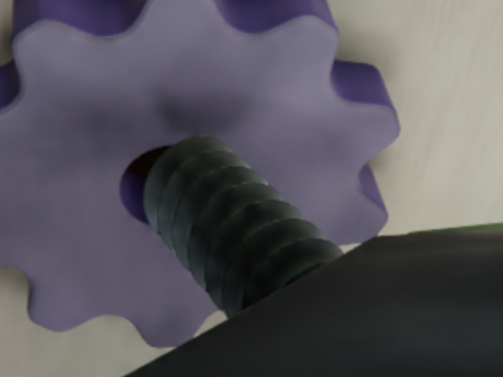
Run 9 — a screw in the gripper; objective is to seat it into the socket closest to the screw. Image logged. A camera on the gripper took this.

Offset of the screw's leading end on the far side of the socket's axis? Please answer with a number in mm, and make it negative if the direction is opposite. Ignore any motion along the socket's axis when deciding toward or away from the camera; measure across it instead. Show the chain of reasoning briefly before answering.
Leading end at (188, 178), socket at (172, 188)
Gap along the axis ≈ 7.7 mm
Pushed straight in, it lands at (181, 135)
Its miss has a component of 51.2 px toward the camera
Scale that way ≈ 6.99 px/mm
Offset = 51.2 / 6.99 = 7.3 mm
Answer: -7.3
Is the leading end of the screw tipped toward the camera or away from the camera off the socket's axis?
away
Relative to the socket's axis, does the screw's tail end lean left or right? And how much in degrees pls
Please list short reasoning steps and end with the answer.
Leading end at (188, 178)
20 mm back along its center line: (271, 265)
If it were straight, that would be at (209, 313)
The difference has a component of 67.7 px right
At about 10.9 px/mm, that's 67.7 / 10.9 = 6.2 mm
Its tail end leans asin(6.2 / 20) = 18° that way, so its leading end points left
Answer: right, 18°
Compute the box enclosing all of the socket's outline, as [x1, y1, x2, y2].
[119, 146, 224, 228]
